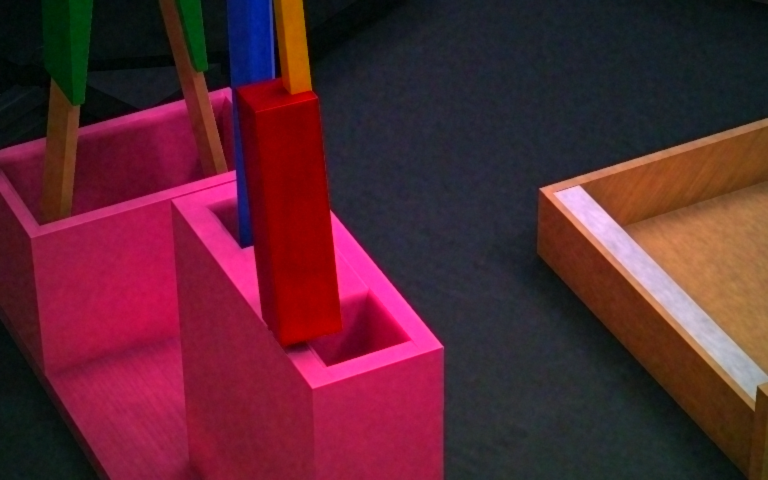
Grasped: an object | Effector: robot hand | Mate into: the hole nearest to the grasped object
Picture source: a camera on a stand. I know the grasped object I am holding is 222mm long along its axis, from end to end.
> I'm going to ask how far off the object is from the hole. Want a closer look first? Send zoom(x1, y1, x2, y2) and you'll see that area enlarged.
zoom(190, 70, 550, 430)
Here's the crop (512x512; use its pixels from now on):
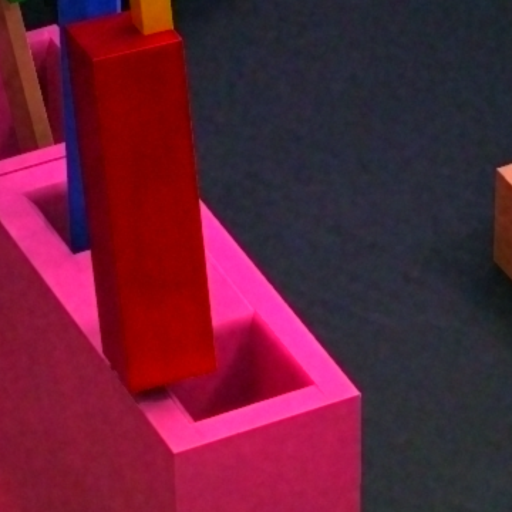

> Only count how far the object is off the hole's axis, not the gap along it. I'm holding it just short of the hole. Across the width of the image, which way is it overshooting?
To the left.

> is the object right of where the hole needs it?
no

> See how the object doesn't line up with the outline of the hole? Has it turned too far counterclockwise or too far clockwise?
clockwise

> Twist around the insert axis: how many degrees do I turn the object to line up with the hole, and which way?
5°, counterclockwise

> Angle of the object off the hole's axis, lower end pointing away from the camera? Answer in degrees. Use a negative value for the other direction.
-9

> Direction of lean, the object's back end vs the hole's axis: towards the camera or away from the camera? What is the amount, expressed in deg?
away, 9°

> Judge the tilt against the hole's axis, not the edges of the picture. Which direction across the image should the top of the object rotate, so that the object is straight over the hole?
Right

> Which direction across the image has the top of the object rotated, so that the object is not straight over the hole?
Left

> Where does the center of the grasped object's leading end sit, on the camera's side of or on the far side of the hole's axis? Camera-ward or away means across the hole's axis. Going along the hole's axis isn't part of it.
camera's side

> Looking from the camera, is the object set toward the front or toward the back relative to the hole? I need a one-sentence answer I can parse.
It is set toward the front.

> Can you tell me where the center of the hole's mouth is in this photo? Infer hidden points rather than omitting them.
(222,365)

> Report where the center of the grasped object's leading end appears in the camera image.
(159,362)

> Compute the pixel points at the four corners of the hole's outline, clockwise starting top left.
(135,347), (253,311), (311,383), (191,421)

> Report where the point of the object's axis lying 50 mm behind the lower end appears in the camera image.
(128,89)

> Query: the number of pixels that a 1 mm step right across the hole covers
6.0

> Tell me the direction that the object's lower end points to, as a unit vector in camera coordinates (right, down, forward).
[0.08, 0.88, 0.47]

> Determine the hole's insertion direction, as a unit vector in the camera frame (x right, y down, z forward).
[0.01, 0.81, 0.59]

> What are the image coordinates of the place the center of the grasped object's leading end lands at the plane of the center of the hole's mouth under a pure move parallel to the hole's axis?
(160,377)
